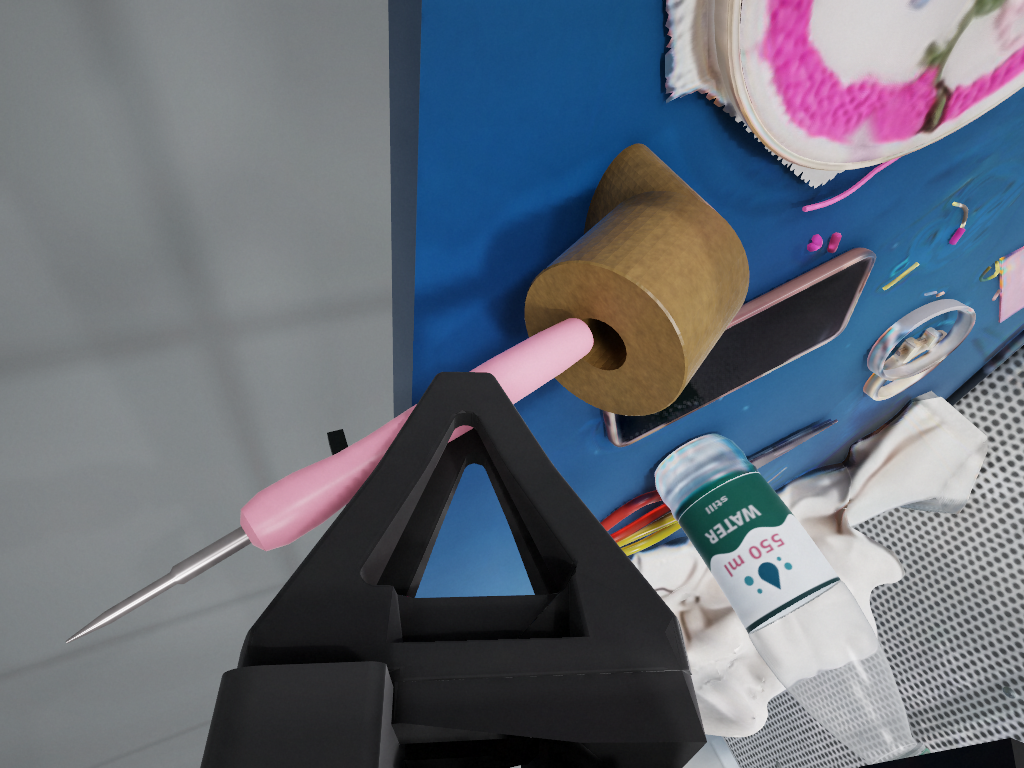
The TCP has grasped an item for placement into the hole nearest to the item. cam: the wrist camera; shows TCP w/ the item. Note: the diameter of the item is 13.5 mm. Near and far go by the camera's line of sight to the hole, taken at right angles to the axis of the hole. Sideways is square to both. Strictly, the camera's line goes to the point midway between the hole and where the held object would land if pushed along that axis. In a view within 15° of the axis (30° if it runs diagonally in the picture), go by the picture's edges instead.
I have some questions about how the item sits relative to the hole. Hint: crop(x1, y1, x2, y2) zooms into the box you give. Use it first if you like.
crop(480, 210, 680, 410)
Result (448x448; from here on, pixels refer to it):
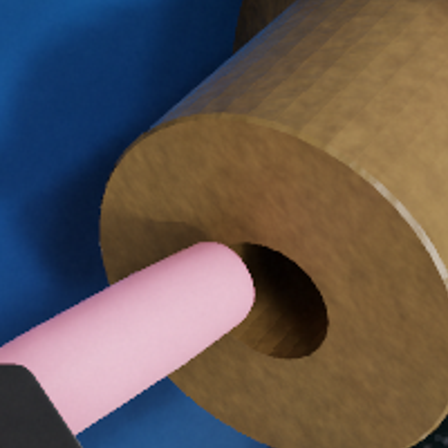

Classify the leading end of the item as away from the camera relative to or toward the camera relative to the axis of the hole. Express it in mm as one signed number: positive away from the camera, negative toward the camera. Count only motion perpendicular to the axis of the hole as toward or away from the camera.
-1.6

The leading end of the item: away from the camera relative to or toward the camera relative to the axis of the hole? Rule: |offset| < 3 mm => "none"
none
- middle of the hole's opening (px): (265, 302)
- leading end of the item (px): (224, 279)
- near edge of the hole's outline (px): (300, 266)
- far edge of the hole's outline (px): (233, 335)
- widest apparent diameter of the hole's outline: 141 px
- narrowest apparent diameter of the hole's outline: 95 px
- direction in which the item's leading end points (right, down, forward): [0.76, -0.46, 0.46]
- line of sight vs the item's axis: 54°
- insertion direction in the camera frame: [0.59, -0.59, 0.55]
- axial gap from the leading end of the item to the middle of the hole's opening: 3.2 mm
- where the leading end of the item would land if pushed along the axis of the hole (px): (237, 265)
